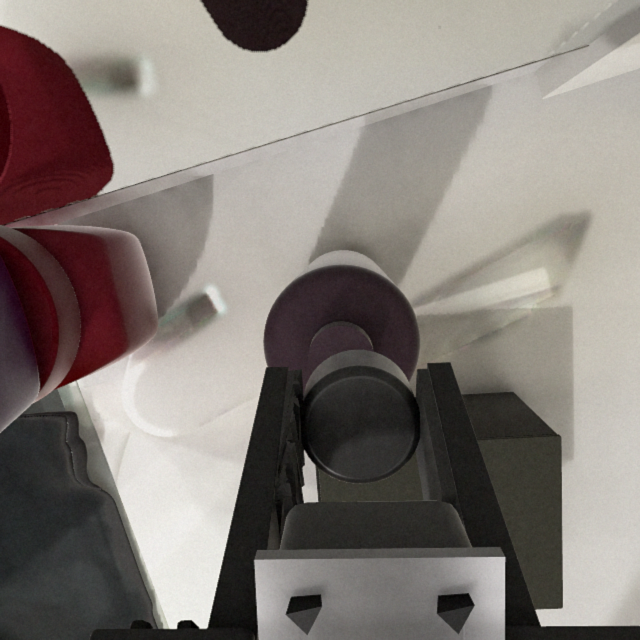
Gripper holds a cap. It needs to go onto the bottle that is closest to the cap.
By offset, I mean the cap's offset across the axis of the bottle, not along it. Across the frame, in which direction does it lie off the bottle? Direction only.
right

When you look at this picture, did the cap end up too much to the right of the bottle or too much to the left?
right

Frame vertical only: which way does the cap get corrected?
Toward the top
